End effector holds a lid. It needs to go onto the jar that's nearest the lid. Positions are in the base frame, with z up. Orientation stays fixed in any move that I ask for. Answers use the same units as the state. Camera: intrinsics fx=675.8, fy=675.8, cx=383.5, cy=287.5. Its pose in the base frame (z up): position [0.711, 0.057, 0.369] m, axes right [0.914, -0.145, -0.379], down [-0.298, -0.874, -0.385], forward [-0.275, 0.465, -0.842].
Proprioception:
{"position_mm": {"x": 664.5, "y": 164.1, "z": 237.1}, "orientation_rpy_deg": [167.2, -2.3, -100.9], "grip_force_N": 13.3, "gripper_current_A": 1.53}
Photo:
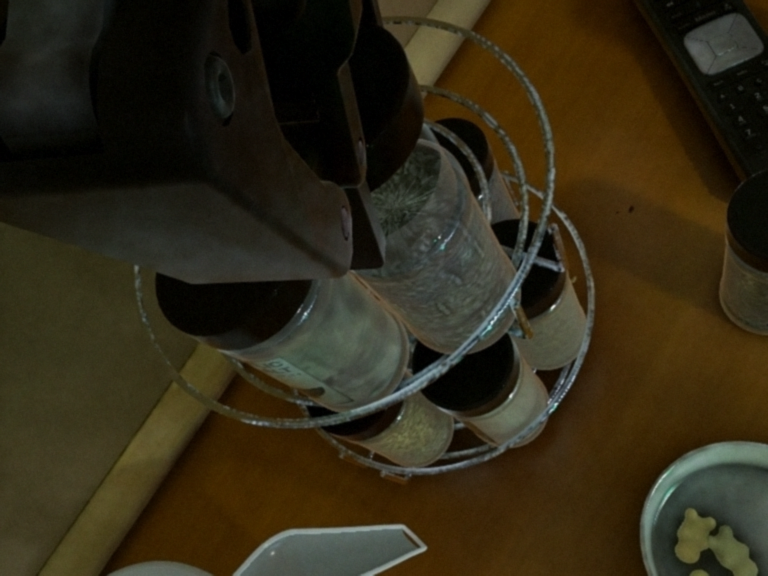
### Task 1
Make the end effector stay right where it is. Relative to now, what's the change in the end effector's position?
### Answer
{"x": 0.0, "y": 0.0, "z": 0.0}

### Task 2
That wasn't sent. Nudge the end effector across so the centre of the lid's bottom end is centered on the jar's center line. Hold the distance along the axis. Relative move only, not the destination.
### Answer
{"x": -0.1, "y": 1.0, "z": 0.0}

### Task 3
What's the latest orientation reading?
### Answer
[167.2, -2.3, -100.9]
